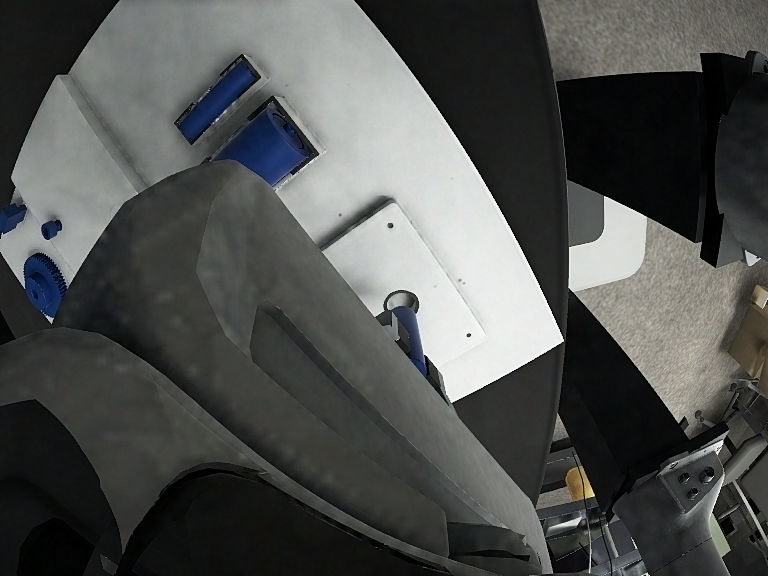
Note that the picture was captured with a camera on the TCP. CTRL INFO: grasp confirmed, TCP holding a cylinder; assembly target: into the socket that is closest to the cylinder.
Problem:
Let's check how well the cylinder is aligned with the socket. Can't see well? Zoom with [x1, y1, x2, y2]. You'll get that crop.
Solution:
[350, 250, 450, 350]
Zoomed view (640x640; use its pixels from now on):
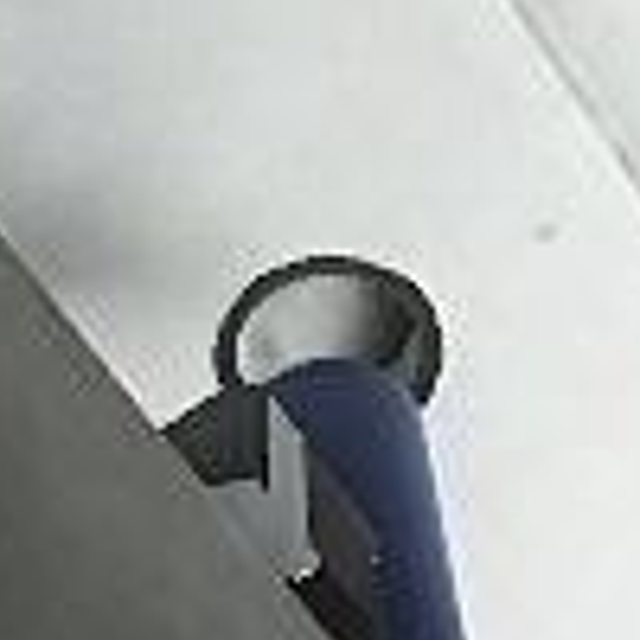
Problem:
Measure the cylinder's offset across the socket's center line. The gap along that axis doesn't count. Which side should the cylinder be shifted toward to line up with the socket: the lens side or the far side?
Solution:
the far side
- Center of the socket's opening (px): (329, 356)
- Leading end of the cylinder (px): (330, 439)
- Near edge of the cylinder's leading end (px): (323, 355)
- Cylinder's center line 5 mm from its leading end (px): (333, 467)
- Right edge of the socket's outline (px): (422, 348)
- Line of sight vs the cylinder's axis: 28°
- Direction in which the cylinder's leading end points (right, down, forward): [-0.01, -0.39, 0.92]
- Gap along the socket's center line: 21.9 mm
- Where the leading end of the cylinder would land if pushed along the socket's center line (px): (320, 314)
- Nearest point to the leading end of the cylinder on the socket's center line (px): (340, 484)
